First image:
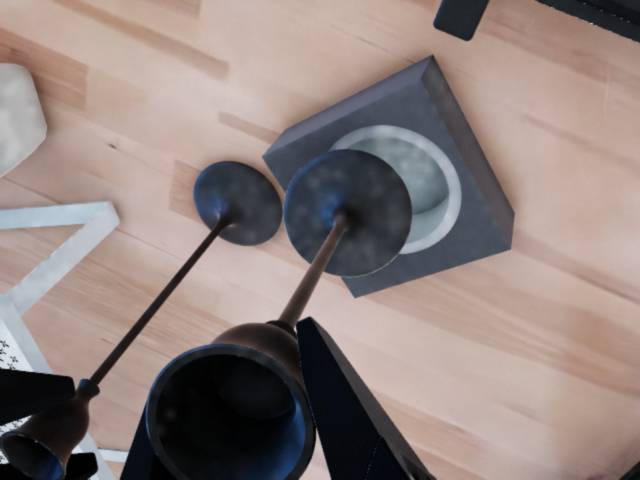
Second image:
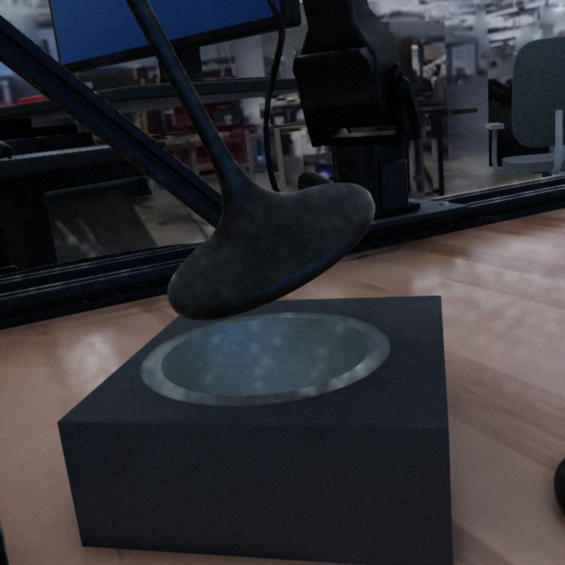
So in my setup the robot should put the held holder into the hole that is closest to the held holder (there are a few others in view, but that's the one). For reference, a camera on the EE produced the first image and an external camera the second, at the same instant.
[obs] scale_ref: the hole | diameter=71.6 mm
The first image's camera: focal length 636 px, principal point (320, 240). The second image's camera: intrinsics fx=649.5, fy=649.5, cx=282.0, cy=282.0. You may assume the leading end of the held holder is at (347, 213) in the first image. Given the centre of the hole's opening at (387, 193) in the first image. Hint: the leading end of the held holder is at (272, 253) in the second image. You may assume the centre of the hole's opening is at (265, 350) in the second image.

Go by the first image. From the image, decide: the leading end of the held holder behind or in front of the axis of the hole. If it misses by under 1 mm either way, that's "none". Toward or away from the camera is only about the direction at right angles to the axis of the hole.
none
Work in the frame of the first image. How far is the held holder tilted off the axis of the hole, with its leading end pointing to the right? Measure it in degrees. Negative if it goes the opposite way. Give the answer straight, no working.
-0.6
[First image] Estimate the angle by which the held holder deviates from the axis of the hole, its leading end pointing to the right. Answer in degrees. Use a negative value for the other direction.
-0.6
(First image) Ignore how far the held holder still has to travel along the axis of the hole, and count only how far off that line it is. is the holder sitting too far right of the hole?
no
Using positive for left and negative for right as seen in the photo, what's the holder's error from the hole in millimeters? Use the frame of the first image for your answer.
+15.3 mm
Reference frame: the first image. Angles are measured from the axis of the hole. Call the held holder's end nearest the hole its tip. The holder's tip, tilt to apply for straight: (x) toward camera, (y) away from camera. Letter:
x
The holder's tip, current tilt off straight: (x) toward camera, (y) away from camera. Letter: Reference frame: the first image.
y
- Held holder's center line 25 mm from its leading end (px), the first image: (342, 222)
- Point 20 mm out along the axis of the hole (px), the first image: (379, 210)
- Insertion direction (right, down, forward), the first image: [0.30, -0.53, 0.79]
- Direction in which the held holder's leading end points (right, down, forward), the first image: [0.14, -0.22, 0.97]
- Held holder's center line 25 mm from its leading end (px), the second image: (234, 182)
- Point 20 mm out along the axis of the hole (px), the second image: (259, 295)
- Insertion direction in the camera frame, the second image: [0.09, 0.96, 0.26]
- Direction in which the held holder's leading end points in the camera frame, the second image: [0.44, 0.81, 0.38]
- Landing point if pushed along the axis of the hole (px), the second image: (283, 364)
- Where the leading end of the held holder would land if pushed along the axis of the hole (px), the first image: (364, 181)
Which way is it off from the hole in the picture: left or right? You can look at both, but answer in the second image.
Right
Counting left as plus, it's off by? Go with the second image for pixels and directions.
-5.5 mm
